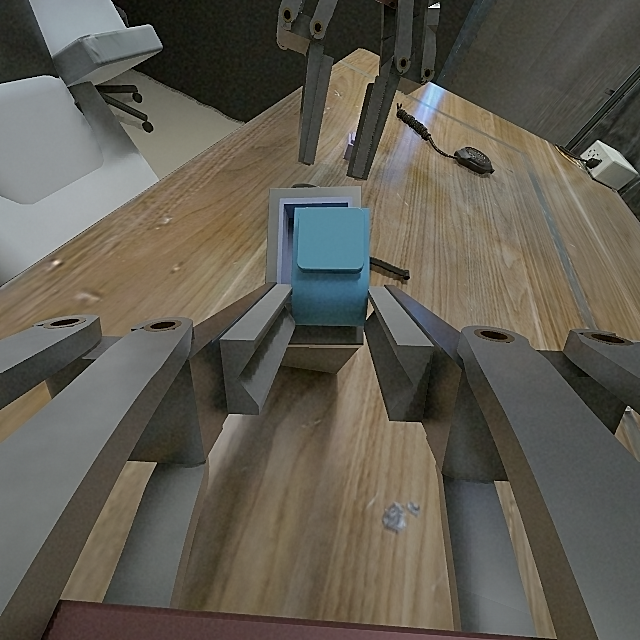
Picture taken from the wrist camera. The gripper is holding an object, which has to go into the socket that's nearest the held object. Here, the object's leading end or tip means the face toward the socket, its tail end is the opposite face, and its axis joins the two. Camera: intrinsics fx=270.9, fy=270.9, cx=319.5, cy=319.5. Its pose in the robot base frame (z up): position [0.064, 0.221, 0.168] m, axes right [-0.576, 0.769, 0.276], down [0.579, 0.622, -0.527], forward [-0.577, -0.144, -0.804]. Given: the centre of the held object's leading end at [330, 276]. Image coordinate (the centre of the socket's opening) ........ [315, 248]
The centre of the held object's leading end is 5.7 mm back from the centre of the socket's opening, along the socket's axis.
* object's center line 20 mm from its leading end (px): [330, 260]
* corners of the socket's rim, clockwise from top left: [283, 204], [348, 202], [348, 296], [280, 296]
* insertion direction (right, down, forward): [0.06, 0.15, 0.99]
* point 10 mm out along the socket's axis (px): [313, 239]
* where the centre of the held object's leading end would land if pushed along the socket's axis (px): [330, 279]
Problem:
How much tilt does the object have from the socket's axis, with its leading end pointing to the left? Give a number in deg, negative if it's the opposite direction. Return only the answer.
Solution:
1
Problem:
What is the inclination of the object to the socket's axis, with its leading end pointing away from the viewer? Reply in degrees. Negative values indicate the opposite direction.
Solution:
-1
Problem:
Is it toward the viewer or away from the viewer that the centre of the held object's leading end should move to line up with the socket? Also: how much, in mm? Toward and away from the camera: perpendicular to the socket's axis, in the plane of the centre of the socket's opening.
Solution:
away, 17.7 mm
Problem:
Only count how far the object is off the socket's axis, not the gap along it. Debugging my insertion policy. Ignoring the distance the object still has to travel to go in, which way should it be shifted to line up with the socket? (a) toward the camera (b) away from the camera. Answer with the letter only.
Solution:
b
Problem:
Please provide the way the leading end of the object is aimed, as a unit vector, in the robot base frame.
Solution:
[-0.50, 0.00, -0.87]
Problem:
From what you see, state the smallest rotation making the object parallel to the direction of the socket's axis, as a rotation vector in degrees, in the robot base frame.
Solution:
[0, 2, 0]
